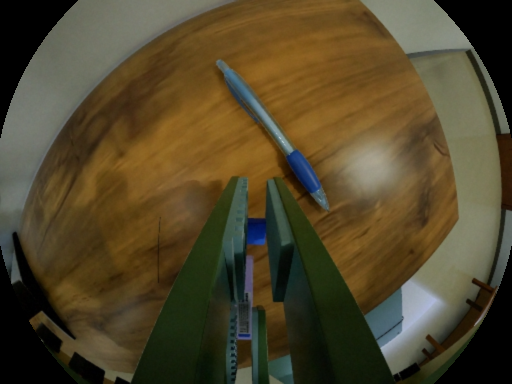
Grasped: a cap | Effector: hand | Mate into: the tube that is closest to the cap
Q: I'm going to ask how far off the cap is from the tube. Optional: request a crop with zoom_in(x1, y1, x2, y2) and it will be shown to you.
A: zoom_in(190, 200, 290, 300)
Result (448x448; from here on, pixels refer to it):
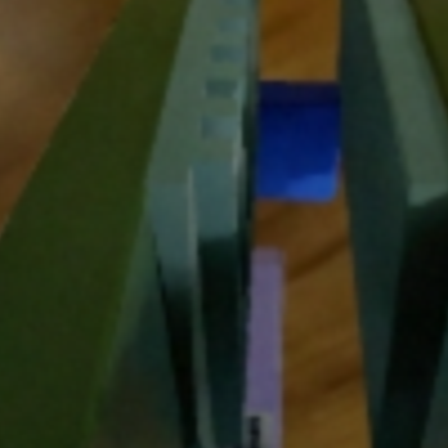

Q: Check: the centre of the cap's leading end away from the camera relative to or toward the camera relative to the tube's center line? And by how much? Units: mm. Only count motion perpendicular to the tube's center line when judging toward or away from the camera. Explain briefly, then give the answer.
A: Leading end at x=293, y=190, tube at x=238, y=256
Gap along the axis ≈ 10.4 mm
Pushed straight in, it lands at x=291, y=274
Its miss has a component of 17.1 px toward the camera
Scale that way ≈ 3.97 px/mm
Offset = 17.1 / 3.97 = 4.3 mm
Answer: Toward, 4.3 mm

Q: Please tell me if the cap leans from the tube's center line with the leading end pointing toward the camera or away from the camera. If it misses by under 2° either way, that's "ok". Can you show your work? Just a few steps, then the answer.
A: If it were straight, the cap would be seen about 67° from end-on
It's seen about 53° from end-on
Its tail end leans 67 - 53 = 14° toward the camera, so its leading end points away from the camera
Answer: Away
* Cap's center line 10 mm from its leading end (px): x=294, y=113
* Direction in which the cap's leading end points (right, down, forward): [-0.02, 0.93, 0.36]
